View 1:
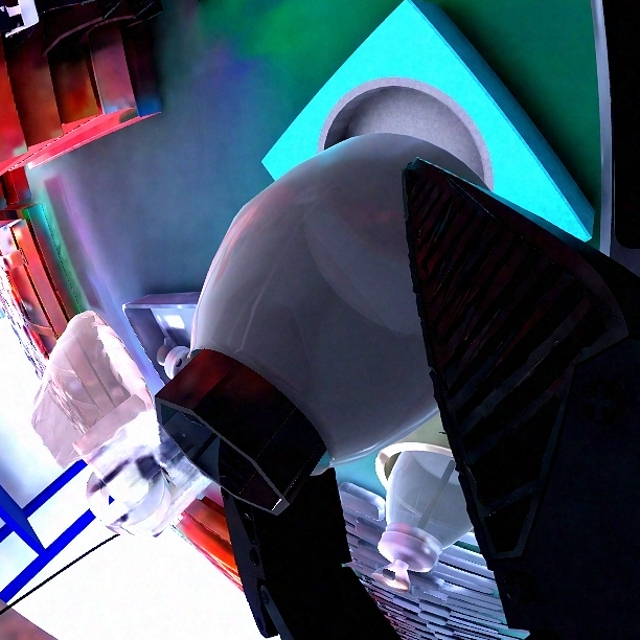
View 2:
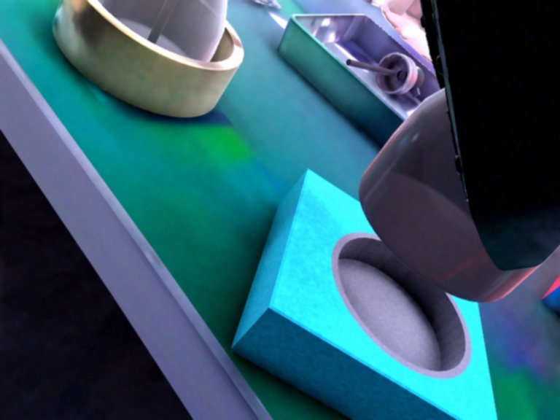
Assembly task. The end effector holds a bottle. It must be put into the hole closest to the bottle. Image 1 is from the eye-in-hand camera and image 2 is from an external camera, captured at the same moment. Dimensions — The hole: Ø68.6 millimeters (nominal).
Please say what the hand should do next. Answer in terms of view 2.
Swing the bottle's tail end 3 degrees down in the image and 2 degrees away from the camera, pivoting on its leading end. Move the bottle 11.4 mm down in the image and 18.5 mm away from the camera. Then slide it straight in.
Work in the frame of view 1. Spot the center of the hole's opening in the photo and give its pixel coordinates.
(396, 176)
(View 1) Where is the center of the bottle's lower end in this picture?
(399, 243)
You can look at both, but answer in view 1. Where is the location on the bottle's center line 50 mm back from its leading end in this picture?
(304, 356)
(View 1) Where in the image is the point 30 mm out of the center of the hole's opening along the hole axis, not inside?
(355, 201)
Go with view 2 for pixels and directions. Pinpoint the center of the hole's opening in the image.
(403, 299)
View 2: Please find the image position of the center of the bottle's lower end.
(432, 232)
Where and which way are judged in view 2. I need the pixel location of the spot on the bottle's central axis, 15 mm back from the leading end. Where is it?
(457, 204)
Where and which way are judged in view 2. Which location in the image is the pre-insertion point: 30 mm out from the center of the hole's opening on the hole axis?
(450, 256)
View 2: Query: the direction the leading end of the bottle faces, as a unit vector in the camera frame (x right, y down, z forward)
[-0.46, 0.69, 0.55]
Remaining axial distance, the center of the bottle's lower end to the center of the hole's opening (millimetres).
39.9 mm
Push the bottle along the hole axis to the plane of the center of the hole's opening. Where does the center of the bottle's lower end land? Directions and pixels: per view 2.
(367, 294)
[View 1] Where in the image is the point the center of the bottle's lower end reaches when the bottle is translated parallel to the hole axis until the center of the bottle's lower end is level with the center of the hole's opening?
(447, 199)
